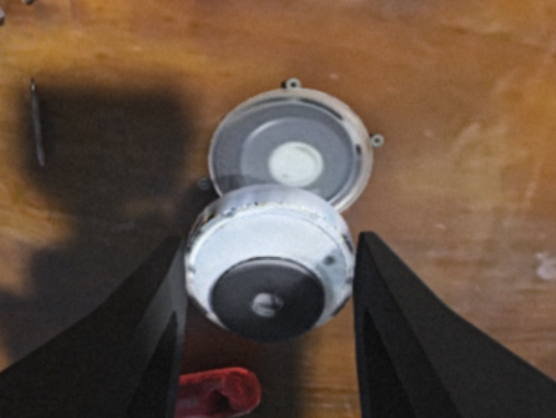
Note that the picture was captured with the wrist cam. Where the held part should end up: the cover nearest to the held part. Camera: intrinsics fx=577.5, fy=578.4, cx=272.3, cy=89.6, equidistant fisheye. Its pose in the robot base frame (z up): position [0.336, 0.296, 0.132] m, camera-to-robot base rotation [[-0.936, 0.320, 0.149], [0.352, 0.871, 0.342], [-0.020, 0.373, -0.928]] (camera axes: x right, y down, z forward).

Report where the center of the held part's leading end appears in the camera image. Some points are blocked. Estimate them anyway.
(270, 256)

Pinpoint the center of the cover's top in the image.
(294, 169)

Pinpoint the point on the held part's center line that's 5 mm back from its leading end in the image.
(270, 270)

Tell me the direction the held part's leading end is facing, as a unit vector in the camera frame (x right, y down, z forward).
[0.00, -0.34, 0.94]

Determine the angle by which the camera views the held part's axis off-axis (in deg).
36

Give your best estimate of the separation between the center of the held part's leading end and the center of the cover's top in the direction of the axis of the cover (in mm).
32.6

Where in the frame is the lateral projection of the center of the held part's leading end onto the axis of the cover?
(296, 246)

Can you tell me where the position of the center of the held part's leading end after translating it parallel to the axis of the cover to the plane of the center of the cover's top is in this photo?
(273, 177)

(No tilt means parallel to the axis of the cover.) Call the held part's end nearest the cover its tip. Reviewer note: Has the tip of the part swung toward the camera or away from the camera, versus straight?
The tip has swung 2° away from the camera.

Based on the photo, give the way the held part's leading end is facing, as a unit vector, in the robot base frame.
[0.03, 0.03, -1.00]

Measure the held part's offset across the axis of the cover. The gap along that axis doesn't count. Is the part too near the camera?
No

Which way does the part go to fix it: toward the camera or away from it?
Toward the camera, 2.6 mm.

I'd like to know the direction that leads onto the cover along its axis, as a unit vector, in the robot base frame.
[0.00, 0.00, -1.00]

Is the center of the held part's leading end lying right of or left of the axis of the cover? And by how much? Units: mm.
5.4 mm left

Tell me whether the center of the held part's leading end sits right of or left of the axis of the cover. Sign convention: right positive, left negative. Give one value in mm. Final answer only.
-5.4

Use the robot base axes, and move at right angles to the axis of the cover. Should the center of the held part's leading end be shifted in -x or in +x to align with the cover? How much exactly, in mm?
6.0 mm -x
